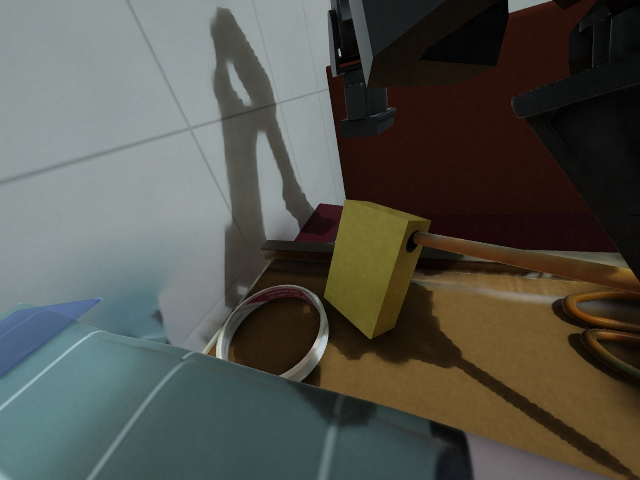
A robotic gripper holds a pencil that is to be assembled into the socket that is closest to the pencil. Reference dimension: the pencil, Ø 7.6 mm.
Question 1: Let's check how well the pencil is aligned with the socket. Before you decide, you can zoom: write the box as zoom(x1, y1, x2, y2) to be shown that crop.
zoom(370, 180, 470, 280)
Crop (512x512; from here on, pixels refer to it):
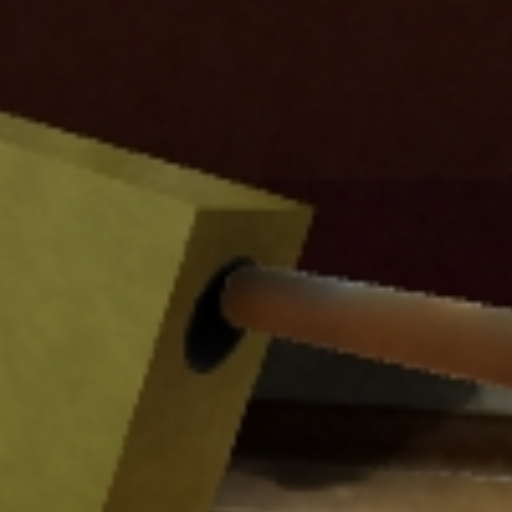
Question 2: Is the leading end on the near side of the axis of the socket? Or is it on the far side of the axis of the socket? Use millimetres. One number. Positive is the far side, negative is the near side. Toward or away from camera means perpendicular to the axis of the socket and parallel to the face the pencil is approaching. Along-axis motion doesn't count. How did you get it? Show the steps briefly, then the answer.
Leading end at (232, 293), socket at (222, 315)
Gap along the axis ≈ 1.0 mm
Pushed straight in, it lands at (225, 291)
Its miss has a component of 8.4 px to the near side
Scale that way ≈ 4.03 px/mm
Offset = 8.4 / 4.03 = 2.1 mm
Final answer: -2.1
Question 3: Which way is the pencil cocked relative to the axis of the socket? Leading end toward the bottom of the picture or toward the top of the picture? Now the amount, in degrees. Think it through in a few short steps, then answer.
Leading end at (232, 293)
20 mm back along its center line: (415, 330)
If it were straight, that would be at (405, 360)
The difference has a component of 31.1 px toward the top of the picture
At about 9.83 px/mm, that's 31.1 / 9.83 = 3.2 mm
Its tail end leans asin(3.2 / 20) = 9° that way, so its leading end points toward the bottom of the picture
Final answer: 9° down
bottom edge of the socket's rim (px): (199, 365)
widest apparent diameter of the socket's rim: 110 px
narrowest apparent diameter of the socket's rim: 51 px
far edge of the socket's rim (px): (246, 324)
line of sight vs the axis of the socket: 64°
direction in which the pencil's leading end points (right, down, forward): [-0.62, -0.20, 0.76]
